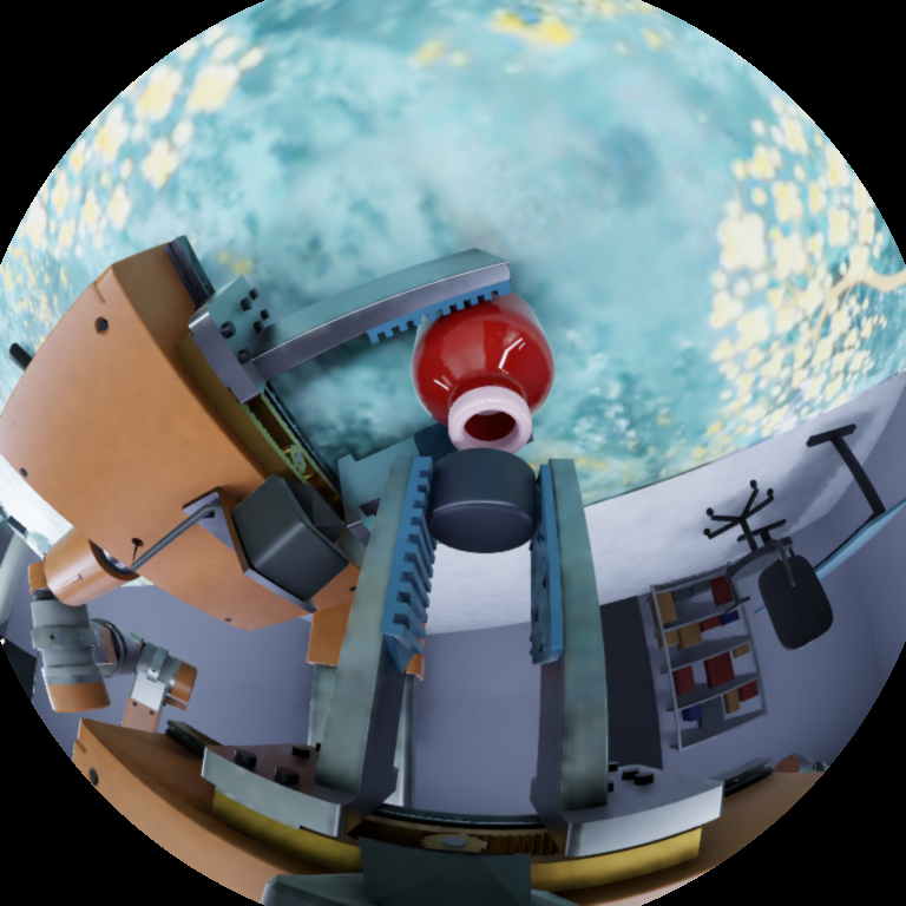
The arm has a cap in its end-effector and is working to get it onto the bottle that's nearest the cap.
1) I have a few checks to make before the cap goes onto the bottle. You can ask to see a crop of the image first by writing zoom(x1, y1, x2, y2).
zoom(380, 340, 580, 540)
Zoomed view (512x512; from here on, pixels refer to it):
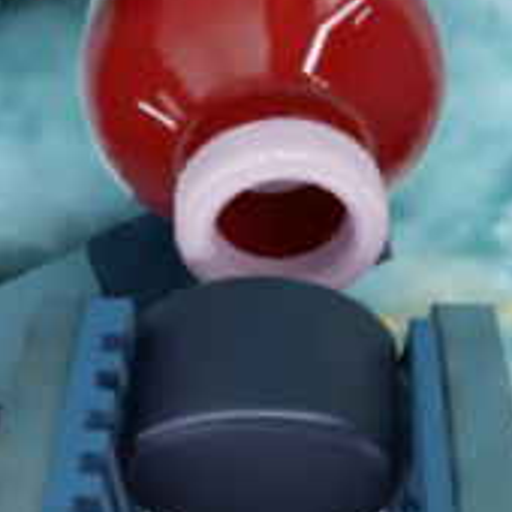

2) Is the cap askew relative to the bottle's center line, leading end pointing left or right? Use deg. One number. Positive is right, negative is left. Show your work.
Leading end at (264, 363)
10 mm back along its center line: (259, 453)
If it were straight, that would be at (270, 451)
The difference has a component of 11.1 px left
At about 11.18 px/mm, that's 11.1 / 11.18 = 1.0 mm
Its rear end leans asin(1.0 / 10) = 6° that way, so its leading end points right
Final answer: +6

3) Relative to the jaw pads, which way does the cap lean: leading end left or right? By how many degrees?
0°

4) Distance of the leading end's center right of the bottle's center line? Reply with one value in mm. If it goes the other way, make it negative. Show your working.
Leading end at (264, 363), bottle at (282, 239)
Gap along the axis ≈ 11.2 mm
Pushed straight on, it lands at (257, 278)
Its miss has a component of 28.3 px left
Scale that way ≈ 9.76 px/mm
Offset = 28.3 / 9.76 = 2.9 mm
Final answer: -2.9

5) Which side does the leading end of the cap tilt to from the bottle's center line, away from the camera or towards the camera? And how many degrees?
Towards, 1°

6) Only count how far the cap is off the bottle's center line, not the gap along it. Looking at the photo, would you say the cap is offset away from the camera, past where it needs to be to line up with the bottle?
Yes

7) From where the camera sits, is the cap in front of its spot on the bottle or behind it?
behind
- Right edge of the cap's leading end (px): (399, 361)
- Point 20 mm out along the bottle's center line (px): (300, 404)
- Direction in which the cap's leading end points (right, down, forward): [0.09, -0.76, 0.65]
